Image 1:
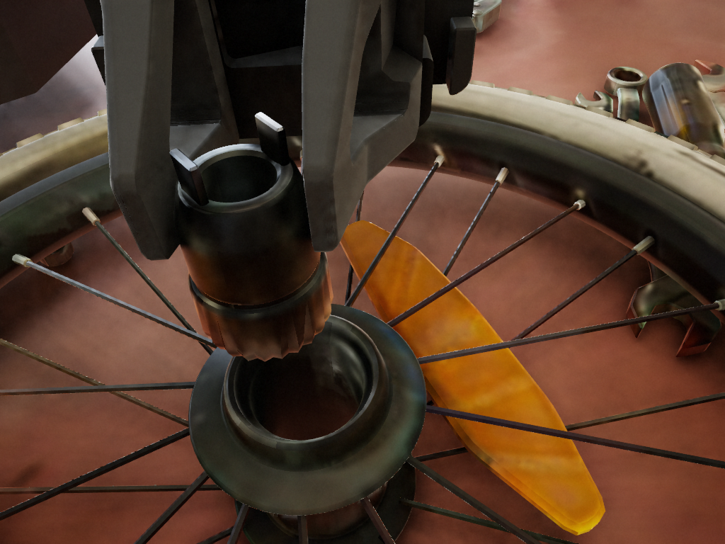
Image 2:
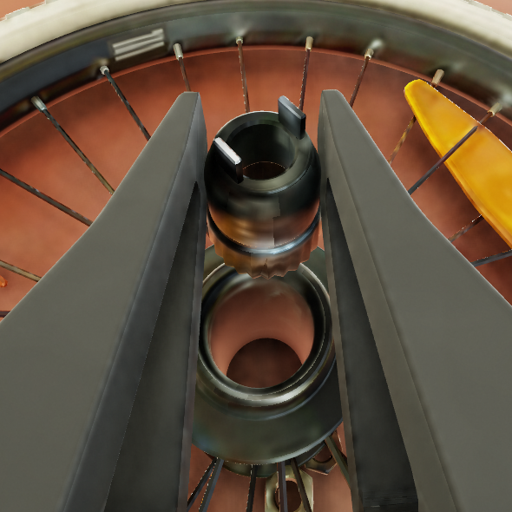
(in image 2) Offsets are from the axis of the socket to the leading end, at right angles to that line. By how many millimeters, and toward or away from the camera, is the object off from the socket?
9 mm away from the camera.
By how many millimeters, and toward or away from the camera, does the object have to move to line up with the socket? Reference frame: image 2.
9 mm toward the camera.
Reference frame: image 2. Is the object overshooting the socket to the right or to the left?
right
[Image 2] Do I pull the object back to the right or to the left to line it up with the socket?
left
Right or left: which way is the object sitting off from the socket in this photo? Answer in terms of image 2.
right
